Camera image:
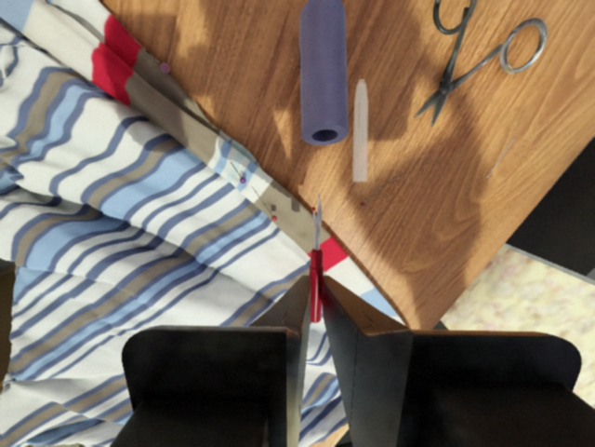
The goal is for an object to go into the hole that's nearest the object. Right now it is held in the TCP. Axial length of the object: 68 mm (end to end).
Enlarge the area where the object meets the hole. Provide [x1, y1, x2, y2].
[230, 80, 400, 250]
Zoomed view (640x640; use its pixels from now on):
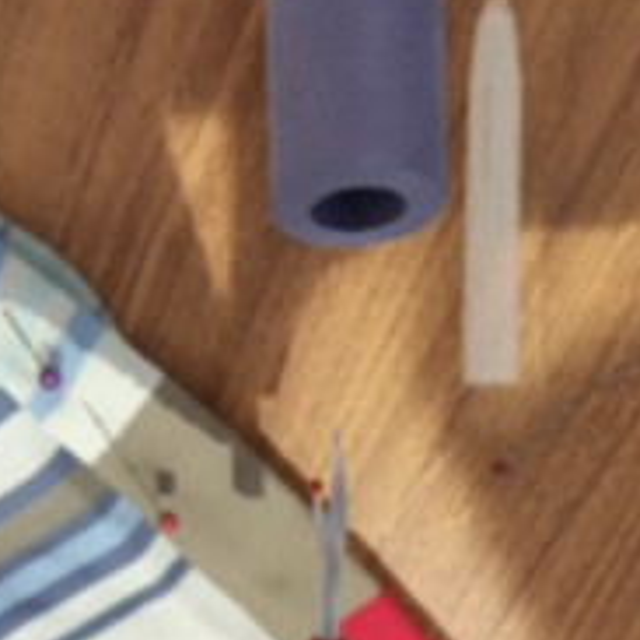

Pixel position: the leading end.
[336, 425]

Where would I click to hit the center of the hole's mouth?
[357, 210]

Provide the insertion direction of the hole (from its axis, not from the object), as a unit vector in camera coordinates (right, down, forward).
[-0.02, -1.00, 0.02]

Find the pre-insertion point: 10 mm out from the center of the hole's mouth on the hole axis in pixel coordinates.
[358, 293]

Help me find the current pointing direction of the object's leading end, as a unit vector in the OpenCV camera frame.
[0.01, -0.97, -0.23]

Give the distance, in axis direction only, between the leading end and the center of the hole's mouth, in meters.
0.0255 m

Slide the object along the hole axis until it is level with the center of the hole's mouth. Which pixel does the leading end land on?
[331, 219]

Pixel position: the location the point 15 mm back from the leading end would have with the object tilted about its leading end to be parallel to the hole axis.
[338, 548]

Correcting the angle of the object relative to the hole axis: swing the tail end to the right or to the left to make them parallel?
right

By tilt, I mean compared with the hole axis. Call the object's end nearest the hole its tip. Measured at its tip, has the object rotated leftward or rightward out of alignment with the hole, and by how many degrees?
Rightward, 3°

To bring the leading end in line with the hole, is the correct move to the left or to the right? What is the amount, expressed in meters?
right, 0.0031 m

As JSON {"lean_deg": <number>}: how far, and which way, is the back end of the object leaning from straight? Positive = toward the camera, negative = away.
{"lean_deg": -14}

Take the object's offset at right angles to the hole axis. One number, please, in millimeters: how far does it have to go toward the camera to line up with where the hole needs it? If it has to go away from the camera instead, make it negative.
+1.7 mm
